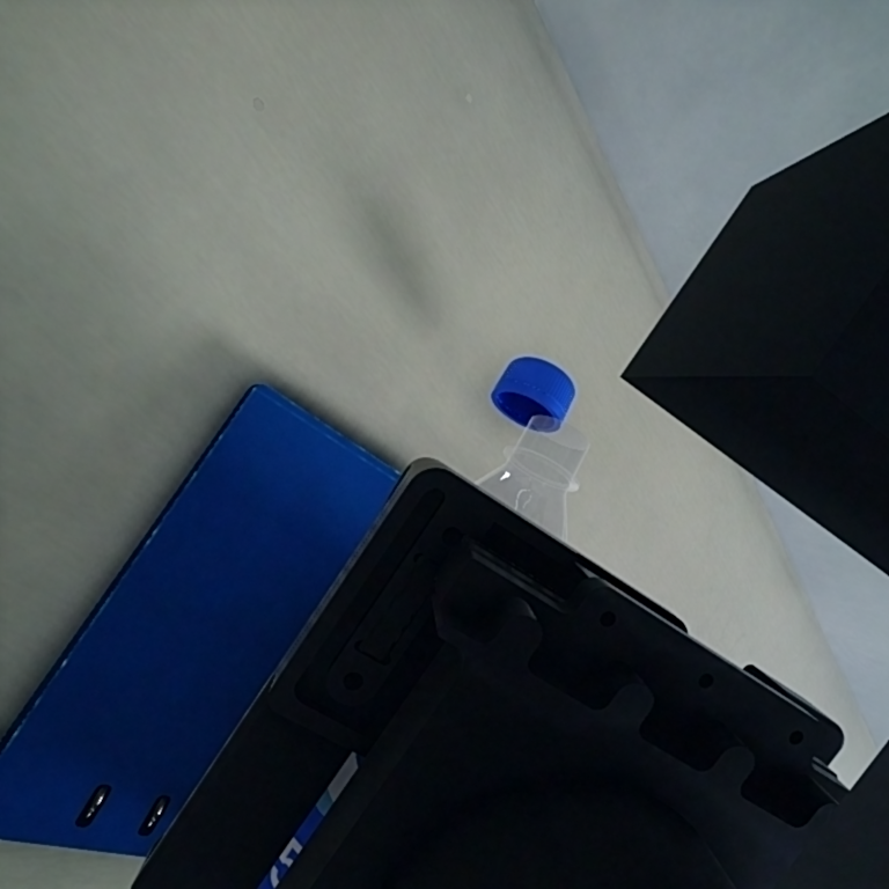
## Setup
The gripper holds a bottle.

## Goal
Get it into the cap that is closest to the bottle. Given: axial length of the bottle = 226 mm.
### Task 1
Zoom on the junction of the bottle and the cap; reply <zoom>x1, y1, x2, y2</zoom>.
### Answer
<zoom>450, 320, 670, 540</zoom>
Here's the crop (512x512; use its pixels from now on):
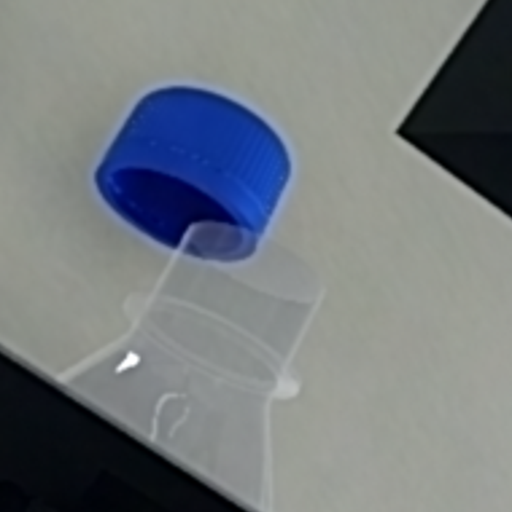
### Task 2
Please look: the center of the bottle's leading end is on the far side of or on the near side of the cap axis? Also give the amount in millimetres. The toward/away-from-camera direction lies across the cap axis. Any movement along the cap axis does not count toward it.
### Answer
4 mm to the near side
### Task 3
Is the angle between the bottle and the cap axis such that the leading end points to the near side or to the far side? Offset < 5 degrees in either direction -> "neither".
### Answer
neither
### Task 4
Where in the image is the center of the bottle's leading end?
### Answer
x=255, y=262
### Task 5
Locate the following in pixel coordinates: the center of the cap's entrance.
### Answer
x=174, y=212
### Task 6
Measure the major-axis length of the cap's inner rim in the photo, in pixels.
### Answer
148
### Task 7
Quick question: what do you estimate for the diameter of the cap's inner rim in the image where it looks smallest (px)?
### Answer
60
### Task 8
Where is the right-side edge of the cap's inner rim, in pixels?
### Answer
x=241, y=245
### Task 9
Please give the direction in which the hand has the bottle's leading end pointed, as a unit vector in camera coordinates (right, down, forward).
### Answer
[0.50, -0.84, 0.21]
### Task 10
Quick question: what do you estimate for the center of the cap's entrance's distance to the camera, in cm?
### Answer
19.9 cm
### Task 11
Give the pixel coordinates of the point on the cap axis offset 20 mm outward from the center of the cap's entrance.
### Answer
x=123, y=306
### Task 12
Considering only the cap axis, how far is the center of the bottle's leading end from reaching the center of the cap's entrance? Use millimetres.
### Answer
3 mm
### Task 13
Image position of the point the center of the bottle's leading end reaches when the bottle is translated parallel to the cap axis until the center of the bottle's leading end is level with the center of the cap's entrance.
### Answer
x=263, y=246
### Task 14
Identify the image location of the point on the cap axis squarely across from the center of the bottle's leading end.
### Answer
x=165, y=227
